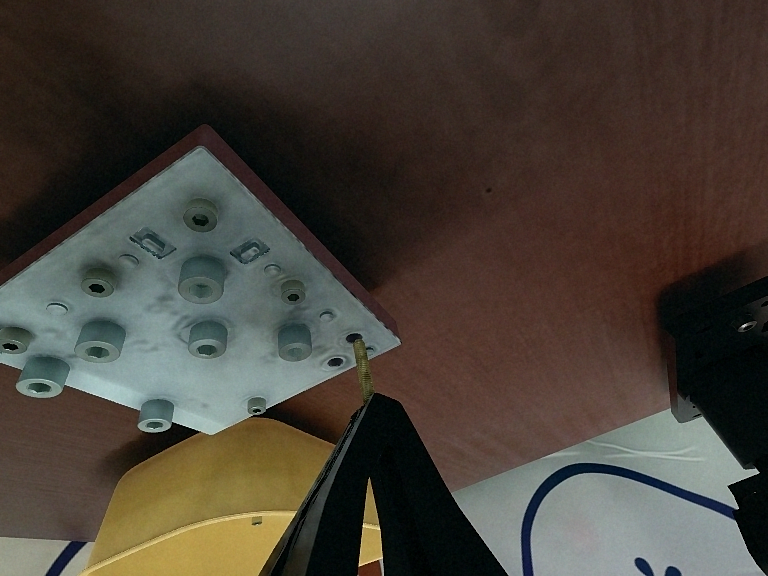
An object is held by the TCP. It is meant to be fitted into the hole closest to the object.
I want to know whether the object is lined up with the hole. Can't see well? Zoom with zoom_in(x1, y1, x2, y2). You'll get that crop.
zoom_in(290, 290, 420, 420)
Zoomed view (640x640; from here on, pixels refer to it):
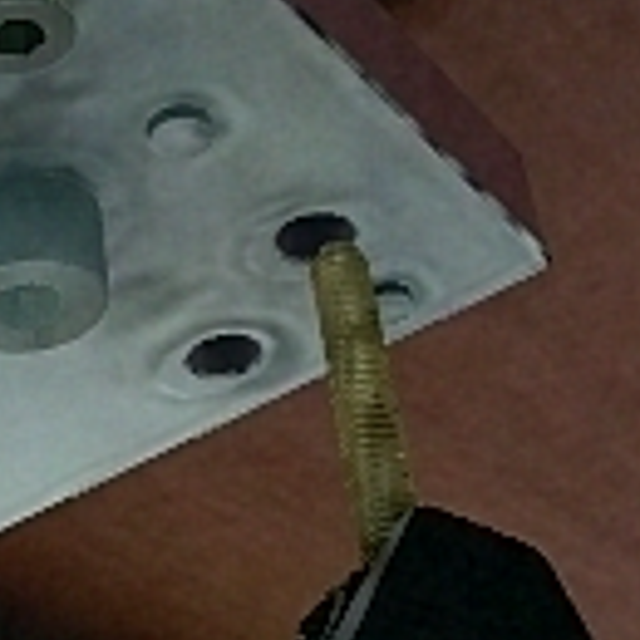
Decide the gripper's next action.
Shift the object 1.6 mm to the left and 2.5 mm away from the viewer. Then slide it straight in.
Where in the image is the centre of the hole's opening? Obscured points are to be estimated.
(314, 239)
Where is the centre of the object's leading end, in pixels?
(336, 254)
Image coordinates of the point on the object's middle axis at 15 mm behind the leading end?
(367, 412)
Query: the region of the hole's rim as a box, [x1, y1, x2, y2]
[275, 215, 352, 262]
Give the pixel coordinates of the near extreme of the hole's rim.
(309, 216)
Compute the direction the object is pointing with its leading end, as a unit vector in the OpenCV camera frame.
[-0.20, -0.72, 0.67]
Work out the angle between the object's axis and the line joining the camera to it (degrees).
55
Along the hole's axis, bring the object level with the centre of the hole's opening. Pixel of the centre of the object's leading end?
(329, 218)
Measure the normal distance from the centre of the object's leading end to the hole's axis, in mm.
2.9
